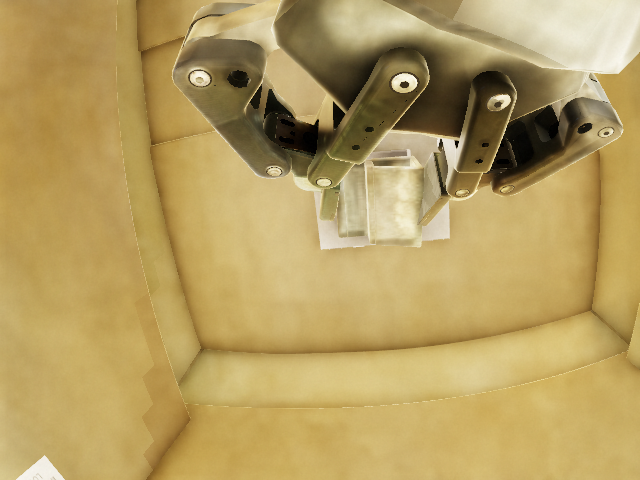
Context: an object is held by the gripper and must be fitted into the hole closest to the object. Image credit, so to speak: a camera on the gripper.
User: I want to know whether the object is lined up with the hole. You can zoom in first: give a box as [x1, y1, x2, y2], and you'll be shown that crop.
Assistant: [320, 100, 470, 250]
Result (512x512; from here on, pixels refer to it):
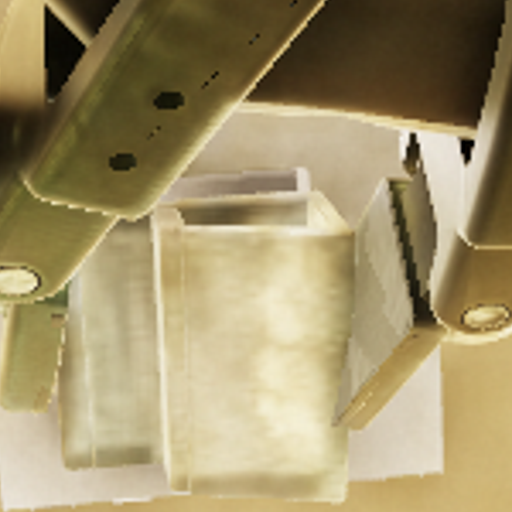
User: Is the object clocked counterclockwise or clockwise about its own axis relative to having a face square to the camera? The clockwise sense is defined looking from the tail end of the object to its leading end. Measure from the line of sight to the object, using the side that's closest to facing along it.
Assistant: clockwise
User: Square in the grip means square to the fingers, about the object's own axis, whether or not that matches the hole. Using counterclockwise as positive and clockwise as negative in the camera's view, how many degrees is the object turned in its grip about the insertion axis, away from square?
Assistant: +10°
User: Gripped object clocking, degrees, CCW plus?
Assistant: +10°
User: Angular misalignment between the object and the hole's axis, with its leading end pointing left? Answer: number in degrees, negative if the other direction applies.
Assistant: 5
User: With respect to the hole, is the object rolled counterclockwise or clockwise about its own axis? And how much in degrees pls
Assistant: 1° clockwise
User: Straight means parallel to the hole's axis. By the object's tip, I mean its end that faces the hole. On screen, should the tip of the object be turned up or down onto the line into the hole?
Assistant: down
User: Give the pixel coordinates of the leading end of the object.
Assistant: (187, 330)
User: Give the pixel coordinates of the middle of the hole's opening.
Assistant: (192, 308)
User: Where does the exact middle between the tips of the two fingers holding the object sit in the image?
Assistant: (183, 367)
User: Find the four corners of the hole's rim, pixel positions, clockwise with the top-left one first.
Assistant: (50, 190), (307, 167), (324, 423), (78, 445)
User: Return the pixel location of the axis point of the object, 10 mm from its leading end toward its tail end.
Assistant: (197, 358)
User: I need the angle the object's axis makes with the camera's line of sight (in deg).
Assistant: 26
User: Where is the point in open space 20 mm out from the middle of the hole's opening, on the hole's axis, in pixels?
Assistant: (201, 326)
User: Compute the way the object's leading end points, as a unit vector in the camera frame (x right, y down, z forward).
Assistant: [0.01, -0.53, 0.85]
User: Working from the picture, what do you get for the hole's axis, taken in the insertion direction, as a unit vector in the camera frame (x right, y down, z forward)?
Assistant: [0.09, -0.29, 0.95]
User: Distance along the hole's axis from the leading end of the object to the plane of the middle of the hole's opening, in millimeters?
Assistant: Unclear when looking along the axis: about 2 to 22 mm. A look from the side would help.
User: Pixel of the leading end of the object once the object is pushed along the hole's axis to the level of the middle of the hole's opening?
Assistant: (179, 312)
